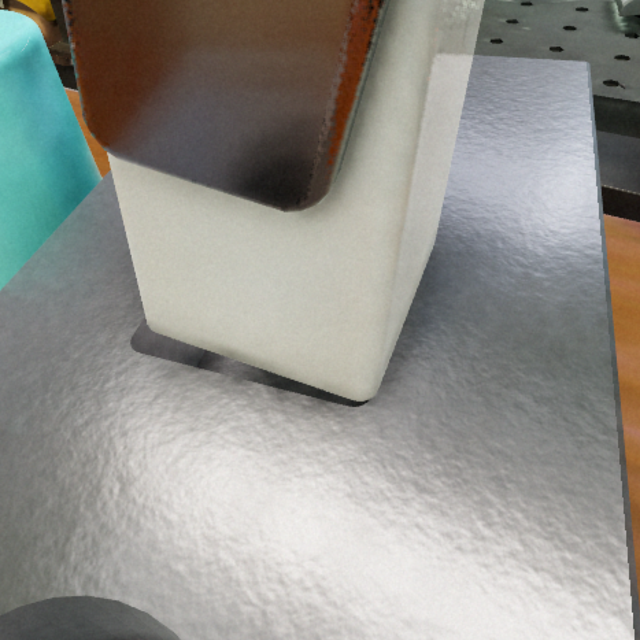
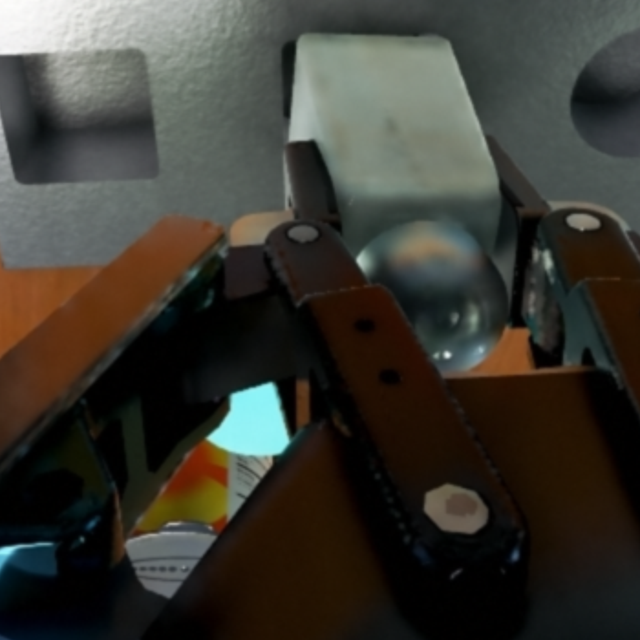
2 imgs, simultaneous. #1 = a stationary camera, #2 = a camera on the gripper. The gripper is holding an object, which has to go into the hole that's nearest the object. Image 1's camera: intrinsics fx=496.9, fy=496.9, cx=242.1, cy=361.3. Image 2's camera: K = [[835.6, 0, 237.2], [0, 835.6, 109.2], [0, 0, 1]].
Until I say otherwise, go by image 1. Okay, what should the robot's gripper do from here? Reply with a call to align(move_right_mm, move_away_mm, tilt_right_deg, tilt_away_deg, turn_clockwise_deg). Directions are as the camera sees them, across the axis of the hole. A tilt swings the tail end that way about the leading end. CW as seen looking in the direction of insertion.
align(-2.9, 1.7, 0, 1, -6)
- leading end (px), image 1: (295, 284)
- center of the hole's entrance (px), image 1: (277, 289)
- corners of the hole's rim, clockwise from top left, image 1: (215, 207), (412, 238), (367, 411), (124, 348)
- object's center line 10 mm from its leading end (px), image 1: (295, 233)
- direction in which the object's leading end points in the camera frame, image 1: [0.08, 0.59, 0.80]
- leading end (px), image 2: (365, 100)
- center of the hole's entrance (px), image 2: (360, 106)
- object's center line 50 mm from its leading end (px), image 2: (406, 233)
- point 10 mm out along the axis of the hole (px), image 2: (365, 128)
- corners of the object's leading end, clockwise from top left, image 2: (297, 30), (450, 35), (426, 163), (286, 160)
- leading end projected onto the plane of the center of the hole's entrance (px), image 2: (363, 94)
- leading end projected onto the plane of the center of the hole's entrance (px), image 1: (295, 296)
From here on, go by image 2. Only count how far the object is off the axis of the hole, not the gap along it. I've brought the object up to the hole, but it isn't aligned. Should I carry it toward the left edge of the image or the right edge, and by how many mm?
The left edge, 1 mm
